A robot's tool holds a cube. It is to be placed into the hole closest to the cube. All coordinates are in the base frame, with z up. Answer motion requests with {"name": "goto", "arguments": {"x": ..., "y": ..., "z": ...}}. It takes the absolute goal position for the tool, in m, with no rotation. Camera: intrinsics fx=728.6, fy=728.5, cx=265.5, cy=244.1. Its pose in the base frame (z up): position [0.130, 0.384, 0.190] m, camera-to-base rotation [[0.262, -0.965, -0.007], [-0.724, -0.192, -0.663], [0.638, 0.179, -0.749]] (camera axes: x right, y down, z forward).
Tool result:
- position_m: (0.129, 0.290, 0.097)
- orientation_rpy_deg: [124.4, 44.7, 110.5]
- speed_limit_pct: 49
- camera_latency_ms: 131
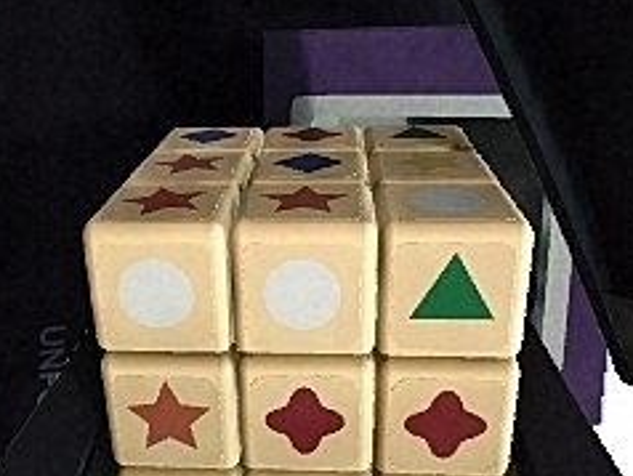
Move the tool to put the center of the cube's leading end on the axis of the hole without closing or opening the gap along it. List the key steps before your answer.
Now at (0.129, 0.290, 0.097)
Move by (0.002, -0.011, 0.016)
x: 0.129 + 0.002 = 0.131
y: 0.290 - 0.011 = 0.279
z: 0.097 + 0.016 = 0.113
=> {"name": "goto", "arguments": {"x": 0.131, "y": 0.279, "z": 0.113}}
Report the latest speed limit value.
49%
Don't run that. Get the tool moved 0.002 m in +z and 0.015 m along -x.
{"name": "goto", "arguments": {"x": 0.114, "y": 0.290, "z": 0.099}}
